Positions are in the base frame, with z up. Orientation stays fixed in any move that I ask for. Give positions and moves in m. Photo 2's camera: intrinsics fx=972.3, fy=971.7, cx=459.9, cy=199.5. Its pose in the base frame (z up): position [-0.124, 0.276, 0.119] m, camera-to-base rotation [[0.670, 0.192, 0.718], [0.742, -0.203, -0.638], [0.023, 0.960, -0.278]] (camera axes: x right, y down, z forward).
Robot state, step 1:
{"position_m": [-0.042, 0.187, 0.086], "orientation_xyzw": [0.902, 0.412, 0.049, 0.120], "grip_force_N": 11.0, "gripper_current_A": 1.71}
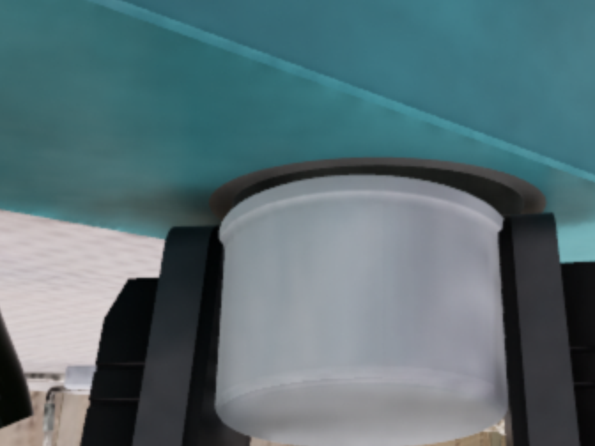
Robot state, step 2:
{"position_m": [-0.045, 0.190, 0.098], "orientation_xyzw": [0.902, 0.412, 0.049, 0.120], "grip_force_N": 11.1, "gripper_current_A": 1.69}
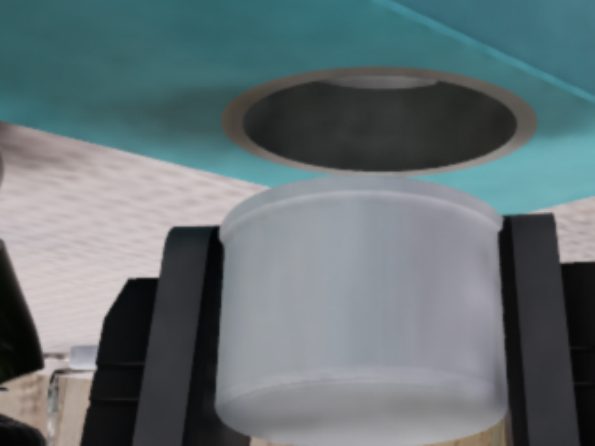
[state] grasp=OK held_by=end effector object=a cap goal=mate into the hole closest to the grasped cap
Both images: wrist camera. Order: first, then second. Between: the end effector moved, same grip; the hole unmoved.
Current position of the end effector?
[-0.045, 0.190, 0.098]

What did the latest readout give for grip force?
11.1 N
